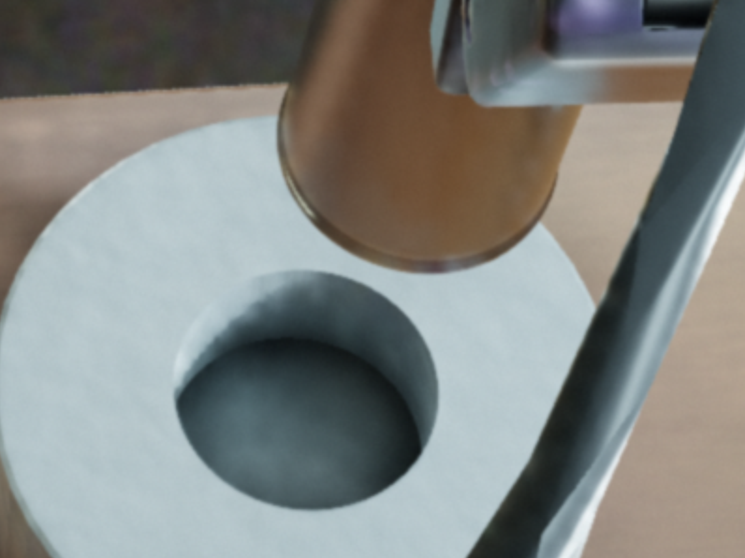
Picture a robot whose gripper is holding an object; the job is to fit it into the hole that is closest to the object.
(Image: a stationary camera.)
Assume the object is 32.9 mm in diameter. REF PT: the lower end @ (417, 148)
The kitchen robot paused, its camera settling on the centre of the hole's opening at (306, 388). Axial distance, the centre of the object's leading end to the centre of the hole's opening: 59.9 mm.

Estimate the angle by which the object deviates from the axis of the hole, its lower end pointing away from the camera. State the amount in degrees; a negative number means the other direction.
-1

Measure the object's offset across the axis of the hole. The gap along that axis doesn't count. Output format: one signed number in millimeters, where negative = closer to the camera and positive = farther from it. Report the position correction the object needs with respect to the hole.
-3.8

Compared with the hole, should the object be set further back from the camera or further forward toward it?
Further forward

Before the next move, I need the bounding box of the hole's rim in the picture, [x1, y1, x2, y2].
[173, 269, 438, 510]

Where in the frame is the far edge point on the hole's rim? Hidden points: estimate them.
(331, 273)

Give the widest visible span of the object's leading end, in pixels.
286 px

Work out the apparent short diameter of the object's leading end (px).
246 px

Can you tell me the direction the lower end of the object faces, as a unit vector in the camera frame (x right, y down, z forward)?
[-0.19, 0.42, 0.89]

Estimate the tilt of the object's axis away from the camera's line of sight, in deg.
30 deg

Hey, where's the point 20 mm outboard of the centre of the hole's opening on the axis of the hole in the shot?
(320, 318)

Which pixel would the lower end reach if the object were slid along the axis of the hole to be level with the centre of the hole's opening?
(366, 373)

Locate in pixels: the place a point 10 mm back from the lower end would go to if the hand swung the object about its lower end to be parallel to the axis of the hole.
(426, 106)

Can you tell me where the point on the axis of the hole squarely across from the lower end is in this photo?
(351, 164)
